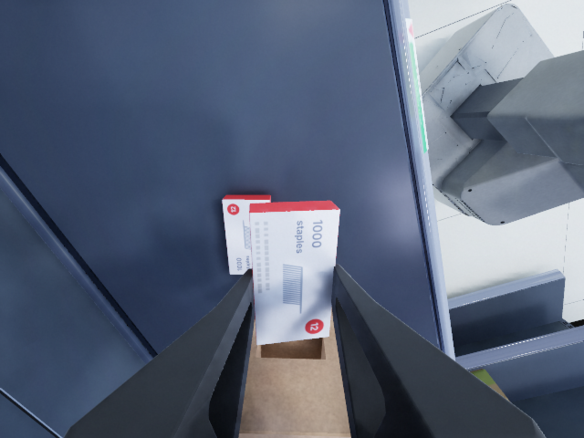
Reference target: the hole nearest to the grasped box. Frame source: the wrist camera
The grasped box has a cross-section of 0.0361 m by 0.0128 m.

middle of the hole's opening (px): (291, 345)
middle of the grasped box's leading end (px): (291, 331)
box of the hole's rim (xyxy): [255, 332, 326, 359]
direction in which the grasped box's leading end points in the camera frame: [-0.01, 0.93, 0.36]
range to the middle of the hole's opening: 17.0 cm
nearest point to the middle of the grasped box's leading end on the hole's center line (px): (291, 306)
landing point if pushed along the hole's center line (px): (290, 372)
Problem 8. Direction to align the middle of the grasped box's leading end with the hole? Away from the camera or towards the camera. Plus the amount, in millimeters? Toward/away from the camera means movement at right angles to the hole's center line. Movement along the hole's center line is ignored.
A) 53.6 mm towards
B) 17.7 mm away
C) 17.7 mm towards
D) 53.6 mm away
B
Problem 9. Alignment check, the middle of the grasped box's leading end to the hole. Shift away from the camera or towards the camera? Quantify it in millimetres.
away, 17.7 mm
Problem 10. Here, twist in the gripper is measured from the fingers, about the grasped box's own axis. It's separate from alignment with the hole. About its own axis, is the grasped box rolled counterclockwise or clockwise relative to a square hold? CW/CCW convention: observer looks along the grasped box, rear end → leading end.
counterclockwise
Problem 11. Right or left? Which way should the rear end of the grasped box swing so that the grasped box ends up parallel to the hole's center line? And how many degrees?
0°
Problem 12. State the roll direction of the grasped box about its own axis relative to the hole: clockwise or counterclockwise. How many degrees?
counterclockwise, 10°
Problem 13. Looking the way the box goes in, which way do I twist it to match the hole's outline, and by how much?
Clockwise, 10°
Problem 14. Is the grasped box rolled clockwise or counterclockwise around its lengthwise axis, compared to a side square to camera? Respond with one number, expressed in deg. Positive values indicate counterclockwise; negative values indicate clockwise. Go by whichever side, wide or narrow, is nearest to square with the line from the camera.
9
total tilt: 1°
